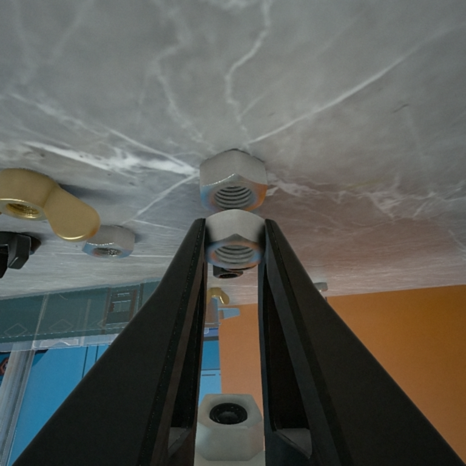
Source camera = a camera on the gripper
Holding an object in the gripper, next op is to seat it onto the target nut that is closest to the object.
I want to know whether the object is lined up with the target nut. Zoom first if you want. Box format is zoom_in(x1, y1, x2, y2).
zoom_in(130, 150, 280, 300)
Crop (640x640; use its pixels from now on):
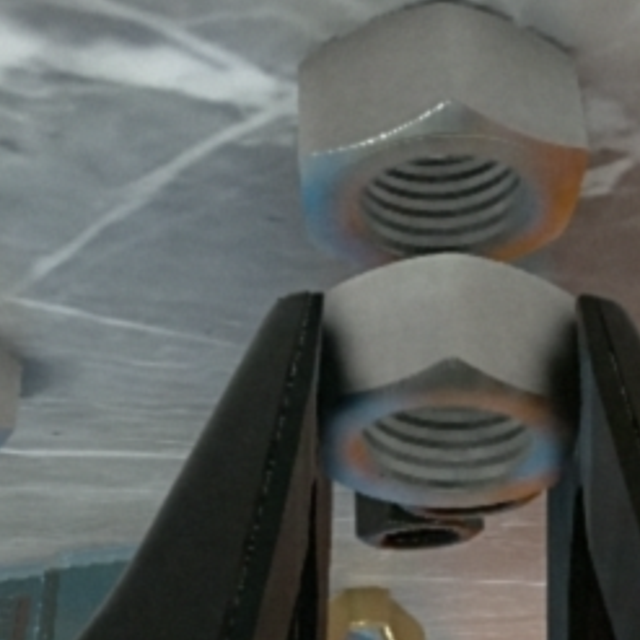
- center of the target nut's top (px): (442, 213)
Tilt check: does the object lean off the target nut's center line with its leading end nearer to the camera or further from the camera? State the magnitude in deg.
9° further
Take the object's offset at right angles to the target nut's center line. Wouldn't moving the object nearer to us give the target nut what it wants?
Yes
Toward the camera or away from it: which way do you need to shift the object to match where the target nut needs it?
Toward
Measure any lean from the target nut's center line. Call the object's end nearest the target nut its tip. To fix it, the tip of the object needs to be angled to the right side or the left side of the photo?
It needs to be angled to the left side.
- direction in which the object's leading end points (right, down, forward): [0.01, -0.84, 0.54]
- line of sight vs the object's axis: 56°
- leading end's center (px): (447, 333)
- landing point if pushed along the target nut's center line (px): (441, 258)
